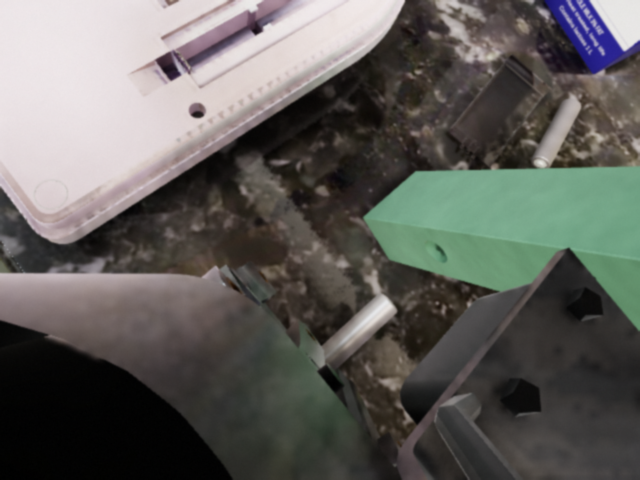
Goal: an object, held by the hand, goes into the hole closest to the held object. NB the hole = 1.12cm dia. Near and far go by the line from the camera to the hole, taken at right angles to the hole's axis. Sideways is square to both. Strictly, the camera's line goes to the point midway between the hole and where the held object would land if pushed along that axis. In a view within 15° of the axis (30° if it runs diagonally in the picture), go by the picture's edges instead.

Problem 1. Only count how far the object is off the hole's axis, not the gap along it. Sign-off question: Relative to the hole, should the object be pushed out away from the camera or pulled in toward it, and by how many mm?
In toward the camera, 11.7 mm

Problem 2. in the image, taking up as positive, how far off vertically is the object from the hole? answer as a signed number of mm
-1.5 mm

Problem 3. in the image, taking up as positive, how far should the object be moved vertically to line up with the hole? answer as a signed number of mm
+1.5 mm

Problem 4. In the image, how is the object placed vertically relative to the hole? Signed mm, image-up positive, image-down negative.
-1.5 mm

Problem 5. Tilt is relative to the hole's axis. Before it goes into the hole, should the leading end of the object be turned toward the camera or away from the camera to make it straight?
away

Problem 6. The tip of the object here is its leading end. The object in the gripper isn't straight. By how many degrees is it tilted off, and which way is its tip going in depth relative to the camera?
8°, tip toward the camera
